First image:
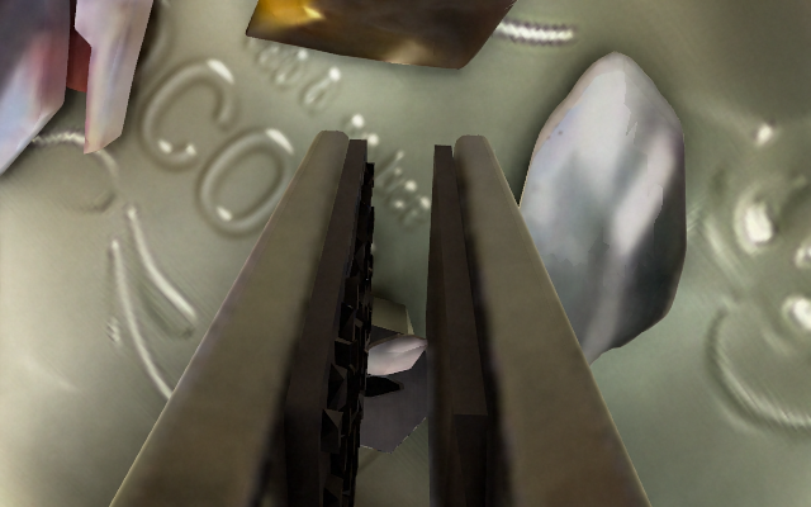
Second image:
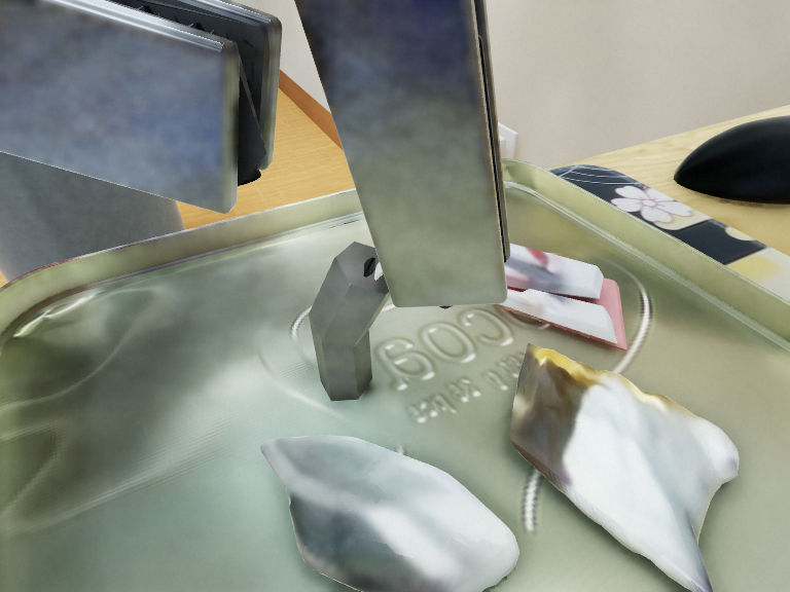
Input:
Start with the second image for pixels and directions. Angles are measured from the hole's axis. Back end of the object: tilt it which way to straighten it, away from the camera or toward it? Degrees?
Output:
Away from the camera, 5°
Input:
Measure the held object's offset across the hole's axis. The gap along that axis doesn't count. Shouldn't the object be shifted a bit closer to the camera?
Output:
No
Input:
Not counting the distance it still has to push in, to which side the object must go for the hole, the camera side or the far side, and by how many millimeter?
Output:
To the far side, 1.1 mm.
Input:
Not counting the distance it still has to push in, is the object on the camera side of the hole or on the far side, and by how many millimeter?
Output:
On the camera side, 1.1 mm.
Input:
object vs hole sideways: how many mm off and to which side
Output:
2.3 mm, right
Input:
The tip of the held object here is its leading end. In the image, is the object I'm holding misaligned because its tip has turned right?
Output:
No
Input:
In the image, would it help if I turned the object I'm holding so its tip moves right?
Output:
Yes
